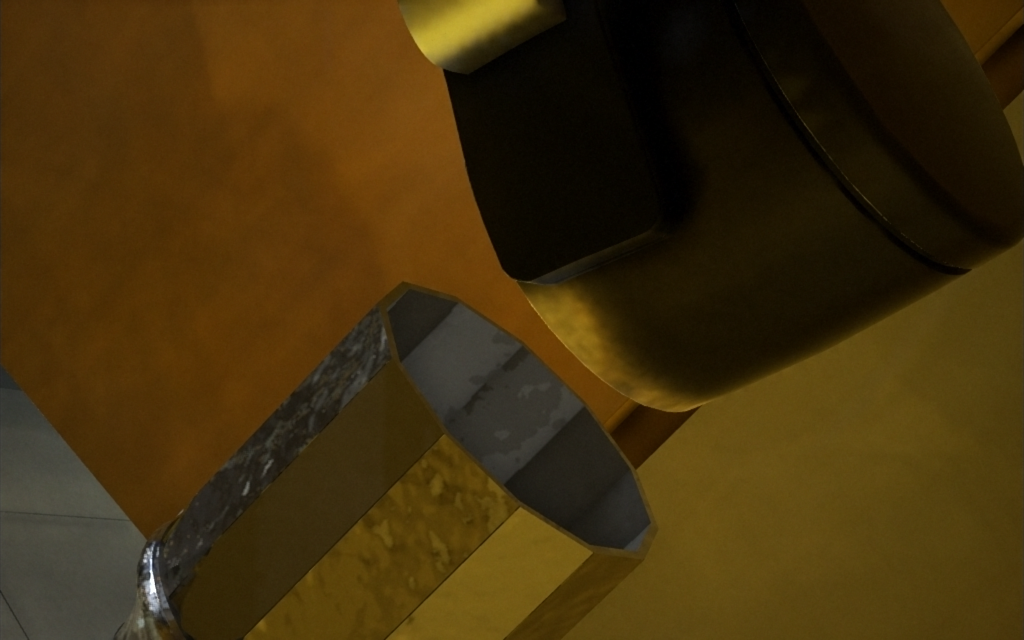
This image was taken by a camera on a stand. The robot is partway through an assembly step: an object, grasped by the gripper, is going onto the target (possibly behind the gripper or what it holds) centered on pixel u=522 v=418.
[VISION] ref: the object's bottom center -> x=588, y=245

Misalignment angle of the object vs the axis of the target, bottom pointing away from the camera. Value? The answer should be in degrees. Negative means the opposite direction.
9
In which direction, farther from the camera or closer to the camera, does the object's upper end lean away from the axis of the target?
Closer
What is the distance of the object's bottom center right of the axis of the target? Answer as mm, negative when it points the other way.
-10
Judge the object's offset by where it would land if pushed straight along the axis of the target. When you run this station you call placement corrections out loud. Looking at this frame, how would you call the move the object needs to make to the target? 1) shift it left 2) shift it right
2
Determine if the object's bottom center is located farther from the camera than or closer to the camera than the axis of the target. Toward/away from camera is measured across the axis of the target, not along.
Farther
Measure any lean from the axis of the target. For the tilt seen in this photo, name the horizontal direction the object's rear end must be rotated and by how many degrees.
Left, 12°
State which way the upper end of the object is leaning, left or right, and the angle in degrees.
Right, 12 degrees
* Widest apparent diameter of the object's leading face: 387 px
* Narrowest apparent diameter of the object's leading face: 158 px
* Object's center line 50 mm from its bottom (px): x=900, y=39
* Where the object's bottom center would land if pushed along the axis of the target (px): x=472, y=364
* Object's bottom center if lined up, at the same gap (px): x=639, y=299
